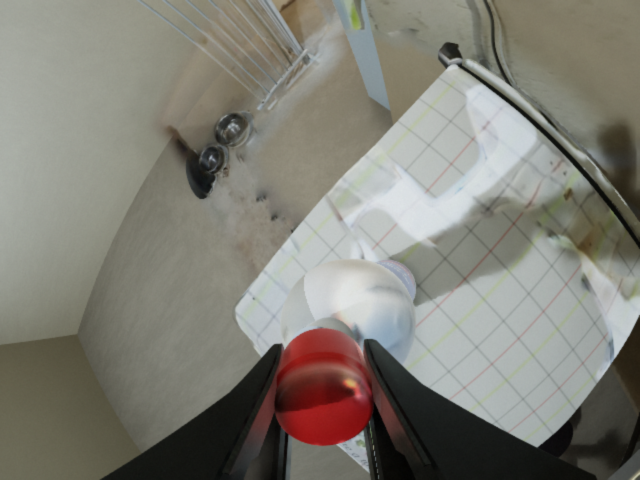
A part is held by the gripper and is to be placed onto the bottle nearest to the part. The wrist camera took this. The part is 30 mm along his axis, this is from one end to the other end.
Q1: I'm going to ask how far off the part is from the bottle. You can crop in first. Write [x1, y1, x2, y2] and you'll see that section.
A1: [210, 260, 430, 480]
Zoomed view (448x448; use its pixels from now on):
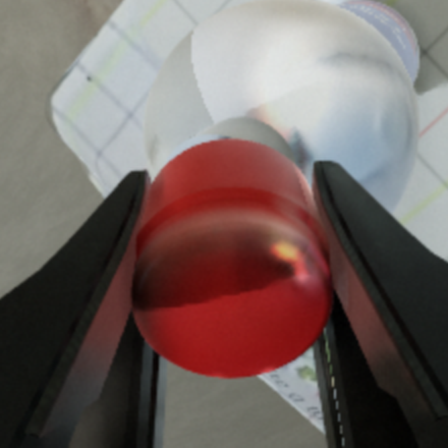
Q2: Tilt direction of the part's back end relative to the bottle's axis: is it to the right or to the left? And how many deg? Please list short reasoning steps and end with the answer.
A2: Leading end at (230, 212)
30 mm back along its center line: (233, 313)
If it were straight, that would be at (148, 291)
The difference has a component of 79.9 px to the right
At about 7.68 px/mm, that's 79.9 / 7.68 = 10.4 mm
Its back end leans asin(10.4 / 30) = 20° that way, so its leading end points to the left
=> 20° right
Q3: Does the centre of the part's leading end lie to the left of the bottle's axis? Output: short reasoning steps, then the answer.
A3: Leading end at (230, 212), bottle at (216, 191)
Gap along the axis ≈ 8.8 mm
Pushed straight on, it lands at (246, 196)
Its miss has a component of 30.2 px to the right
Scale that way ≈ 5.2 px/mm
Offset = 30.2 / 5.2 = 5.8 mm
=> No
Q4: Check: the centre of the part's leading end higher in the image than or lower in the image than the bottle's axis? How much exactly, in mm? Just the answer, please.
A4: 0.3 mm lower
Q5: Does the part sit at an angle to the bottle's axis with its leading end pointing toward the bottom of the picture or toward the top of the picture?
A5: Up
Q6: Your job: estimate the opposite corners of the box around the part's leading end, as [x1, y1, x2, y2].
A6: [147, 136, 312, 280]
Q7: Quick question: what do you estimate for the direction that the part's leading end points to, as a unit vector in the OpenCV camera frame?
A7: [0.00, -0.02, 1.00]
